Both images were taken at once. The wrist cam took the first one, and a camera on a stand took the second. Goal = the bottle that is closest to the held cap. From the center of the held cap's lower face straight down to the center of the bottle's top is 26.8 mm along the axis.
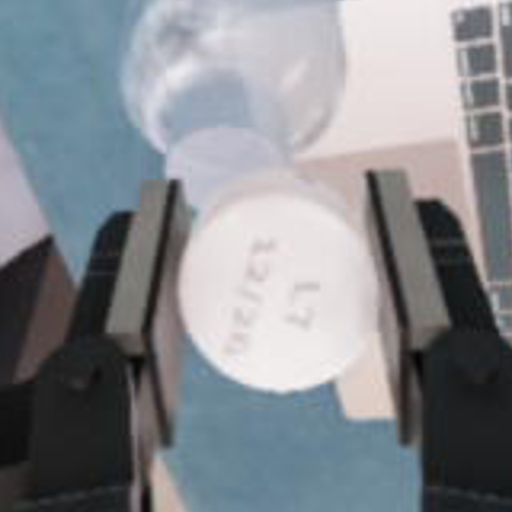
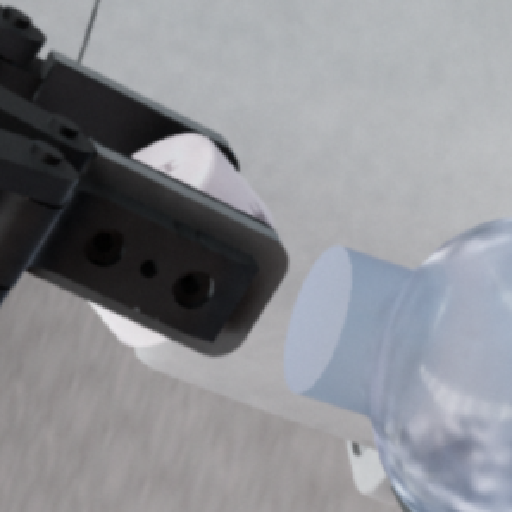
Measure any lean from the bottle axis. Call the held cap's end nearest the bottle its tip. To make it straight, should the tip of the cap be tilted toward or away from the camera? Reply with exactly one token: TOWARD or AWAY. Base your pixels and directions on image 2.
TOWARD
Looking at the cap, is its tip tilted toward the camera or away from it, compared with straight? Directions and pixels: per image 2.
away
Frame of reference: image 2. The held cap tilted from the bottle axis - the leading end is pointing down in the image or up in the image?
down
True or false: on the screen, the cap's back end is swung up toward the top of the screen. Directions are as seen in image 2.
True
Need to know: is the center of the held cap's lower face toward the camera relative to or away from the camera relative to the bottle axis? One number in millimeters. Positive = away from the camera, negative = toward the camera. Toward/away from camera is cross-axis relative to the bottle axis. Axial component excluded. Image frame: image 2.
-11.7
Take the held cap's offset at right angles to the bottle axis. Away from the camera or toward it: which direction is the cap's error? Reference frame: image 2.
Toward the camera.
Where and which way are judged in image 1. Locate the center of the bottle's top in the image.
[226, 172]
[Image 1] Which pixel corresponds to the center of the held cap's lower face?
[277, 258]
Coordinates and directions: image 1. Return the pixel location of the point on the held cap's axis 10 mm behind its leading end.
[276, 279]
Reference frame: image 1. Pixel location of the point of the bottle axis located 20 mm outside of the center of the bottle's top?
[222, 248]
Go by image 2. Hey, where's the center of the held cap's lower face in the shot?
[194, 274]
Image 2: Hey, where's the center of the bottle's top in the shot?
[317, 318]
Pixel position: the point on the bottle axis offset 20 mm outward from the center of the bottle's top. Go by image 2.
[209, 285]
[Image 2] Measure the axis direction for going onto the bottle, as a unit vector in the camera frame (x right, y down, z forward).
[0.88, 0.30, 0.37]
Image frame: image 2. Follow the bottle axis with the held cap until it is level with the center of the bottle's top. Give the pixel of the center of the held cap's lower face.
[342, 319]
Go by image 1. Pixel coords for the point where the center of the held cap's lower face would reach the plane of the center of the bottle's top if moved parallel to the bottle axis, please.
[275, 153]
